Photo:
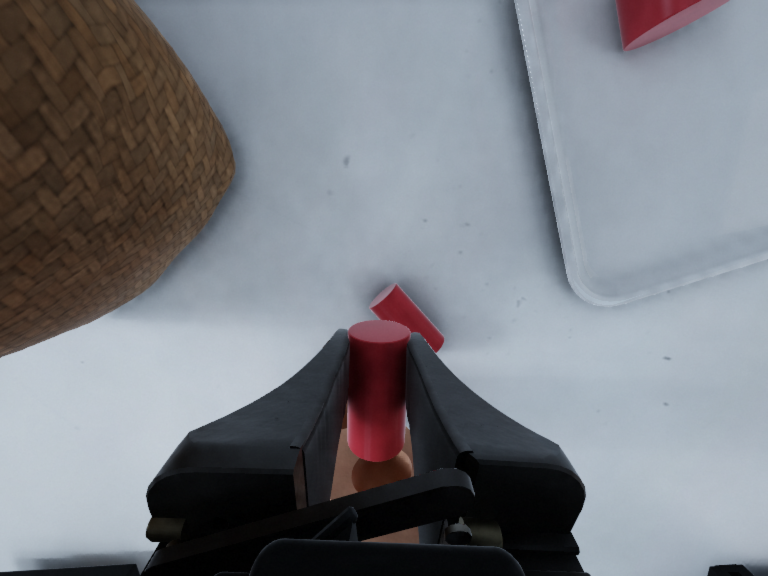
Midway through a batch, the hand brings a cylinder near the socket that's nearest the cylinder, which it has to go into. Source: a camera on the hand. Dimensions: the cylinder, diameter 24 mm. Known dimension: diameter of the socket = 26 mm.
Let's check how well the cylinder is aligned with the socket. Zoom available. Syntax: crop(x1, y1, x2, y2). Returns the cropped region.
crop(230, 320, 470, 560)
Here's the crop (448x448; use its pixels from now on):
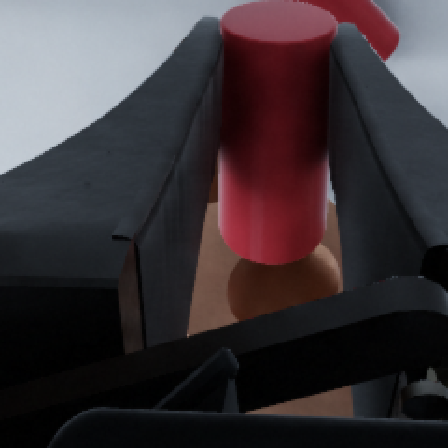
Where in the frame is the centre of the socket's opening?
(283, 280)
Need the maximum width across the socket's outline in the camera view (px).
116 px
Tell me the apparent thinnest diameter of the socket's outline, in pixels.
94 px
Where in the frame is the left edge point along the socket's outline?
(226, 295)
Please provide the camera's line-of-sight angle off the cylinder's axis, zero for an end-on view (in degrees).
49°
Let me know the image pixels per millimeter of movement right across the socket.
4.4
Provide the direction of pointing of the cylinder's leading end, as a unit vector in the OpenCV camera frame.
[-0.03, 0.97, 0.23]
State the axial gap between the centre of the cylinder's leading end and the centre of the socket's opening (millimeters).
14.1 mm
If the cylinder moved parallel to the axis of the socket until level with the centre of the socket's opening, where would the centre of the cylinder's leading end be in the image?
(282, 273)
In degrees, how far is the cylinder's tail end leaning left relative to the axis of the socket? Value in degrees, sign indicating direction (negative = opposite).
-11
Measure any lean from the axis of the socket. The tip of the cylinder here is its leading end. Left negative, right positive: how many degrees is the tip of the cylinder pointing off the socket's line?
-11°
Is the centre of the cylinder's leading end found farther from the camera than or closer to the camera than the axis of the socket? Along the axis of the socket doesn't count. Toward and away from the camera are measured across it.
farther
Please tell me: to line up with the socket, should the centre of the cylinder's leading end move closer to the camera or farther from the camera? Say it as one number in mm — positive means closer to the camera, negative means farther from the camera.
1.7
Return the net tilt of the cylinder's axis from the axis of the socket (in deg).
11°
